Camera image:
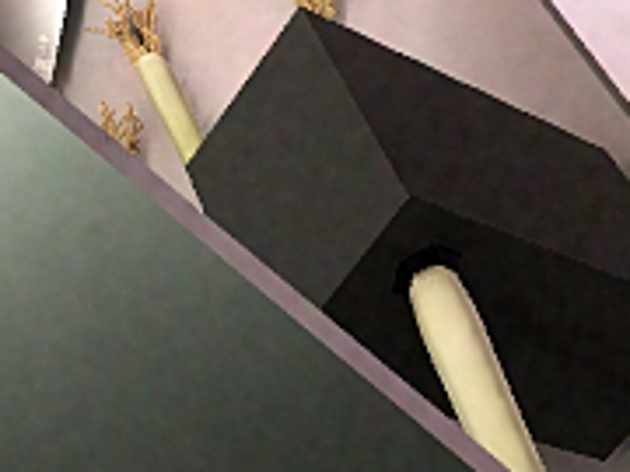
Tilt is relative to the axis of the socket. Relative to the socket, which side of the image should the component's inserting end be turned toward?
Left
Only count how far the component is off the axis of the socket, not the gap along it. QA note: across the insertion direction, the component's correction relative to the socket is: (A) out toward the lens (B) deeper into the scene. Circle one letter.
B
